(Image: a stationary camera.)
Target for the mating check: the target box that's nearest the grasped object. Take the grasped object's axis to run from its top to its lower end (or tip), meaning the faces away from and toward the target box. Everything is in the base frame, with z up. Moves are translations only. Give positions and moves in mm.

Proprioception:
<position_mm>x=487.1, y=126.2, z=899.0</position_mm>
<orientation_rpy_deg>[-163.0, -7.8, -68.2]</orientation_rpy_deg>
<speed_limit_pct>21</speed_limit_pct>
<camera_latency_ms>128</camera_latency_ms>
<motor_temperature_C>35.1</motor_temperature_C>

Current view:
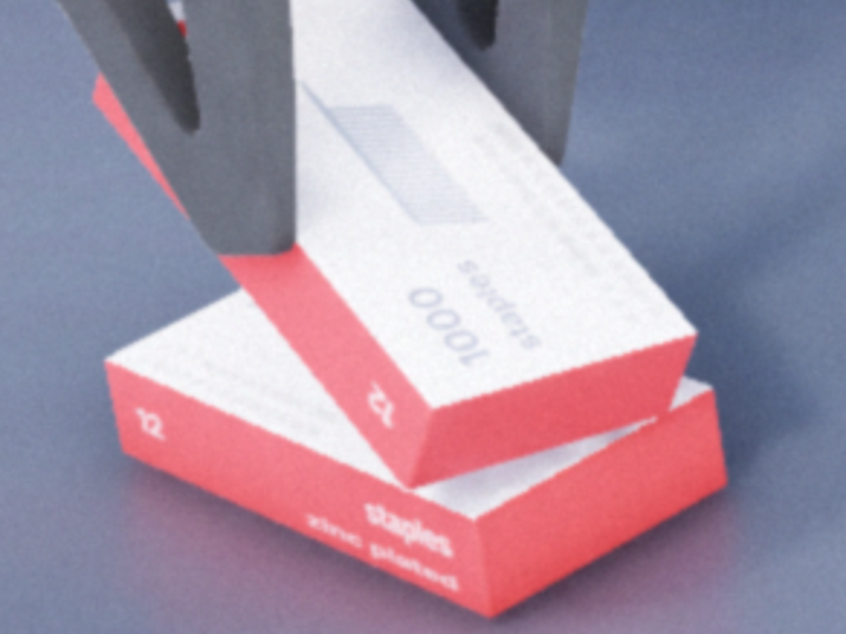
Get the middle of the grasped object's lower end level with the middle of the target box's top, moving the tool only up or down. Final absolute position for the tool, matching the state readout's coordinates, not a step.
x=487.1, y=126.2, z=881.8
